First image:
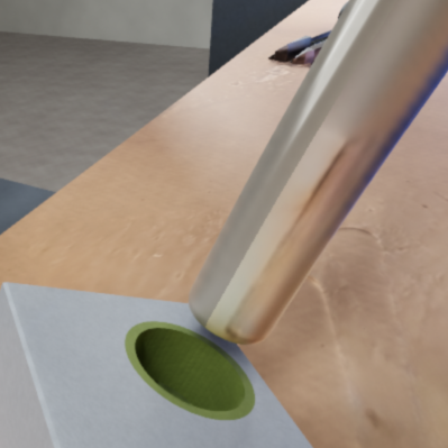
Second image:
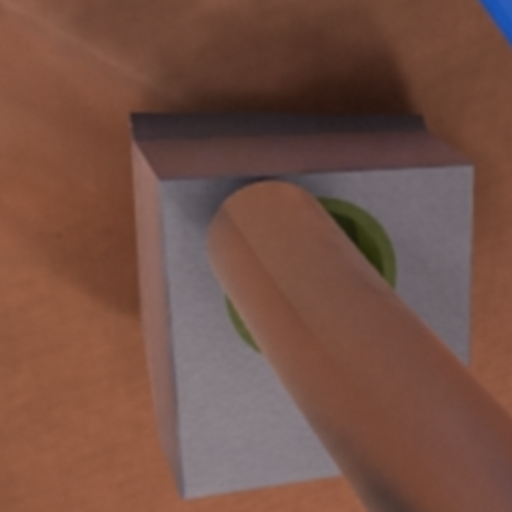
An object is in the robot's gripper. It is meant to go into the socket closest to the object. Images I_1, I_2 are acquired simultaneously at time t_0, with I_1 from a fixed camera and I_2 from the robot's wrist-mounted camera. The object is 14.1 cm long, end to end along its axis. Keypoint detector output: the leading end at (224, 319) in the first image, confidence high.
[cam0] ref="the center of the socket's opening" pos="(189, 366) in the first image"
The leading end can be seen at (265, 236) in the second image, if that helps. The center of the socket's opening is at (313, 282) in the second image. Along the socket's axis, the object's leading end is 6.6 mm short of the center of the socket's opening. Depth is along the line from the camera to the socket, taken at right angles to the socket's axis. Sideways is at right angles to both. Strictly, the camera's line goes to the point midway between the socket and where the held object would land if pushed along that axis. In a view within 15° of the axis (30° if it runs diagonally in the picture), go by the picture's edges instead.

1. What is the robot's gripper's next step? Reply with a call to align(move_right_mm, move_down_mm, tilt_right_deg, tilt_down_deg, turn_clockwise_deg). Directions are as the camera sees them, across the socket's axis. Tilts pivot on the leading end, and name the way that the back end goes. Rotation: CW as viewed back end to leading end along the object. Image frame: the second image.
align(7.7, 11.2, -2, -3, 0)
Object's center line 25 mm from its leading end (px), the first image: (282, 224)
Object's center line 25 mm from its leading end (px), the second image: (312, 296)
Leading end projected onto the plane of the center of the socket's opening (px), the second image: (256, 223)
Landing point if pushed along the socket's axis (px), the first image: (210, 341)

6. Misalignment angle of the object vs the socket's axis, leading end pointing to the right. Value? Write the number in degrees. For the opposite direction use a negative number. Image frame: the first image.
0
